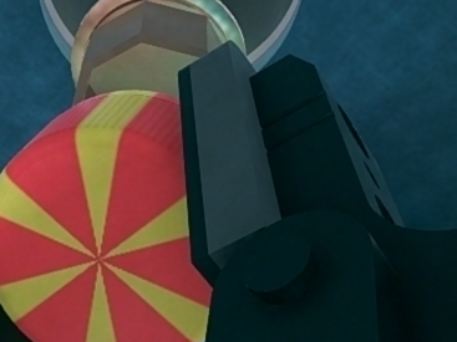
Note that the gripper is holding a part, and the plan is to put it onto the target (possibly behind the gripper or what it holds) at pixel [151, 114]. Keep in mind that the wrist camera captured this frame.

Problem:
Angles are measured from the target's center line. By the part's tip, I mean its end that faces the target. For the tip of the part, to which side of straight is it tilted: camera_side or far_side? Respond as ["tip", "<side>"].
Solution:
["tip", "far_side"]
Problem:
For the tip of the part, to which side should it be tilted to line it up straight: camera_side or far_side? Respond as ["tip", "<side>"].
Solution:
["tip", "camera_side"]
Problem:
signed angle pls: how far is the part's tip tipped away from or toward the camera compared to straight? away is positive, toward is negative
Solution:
+14°
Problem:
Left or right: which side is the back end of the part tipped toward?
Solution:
Left
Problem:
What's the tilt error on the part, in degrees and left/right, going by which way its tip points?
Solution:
11° right
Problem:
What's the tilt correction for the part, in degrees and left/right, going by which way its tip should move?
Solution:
11° left
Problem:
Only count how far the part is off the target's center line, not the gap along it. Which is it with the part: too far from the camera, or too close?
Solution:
Too far from the camera, 2.4 mm.
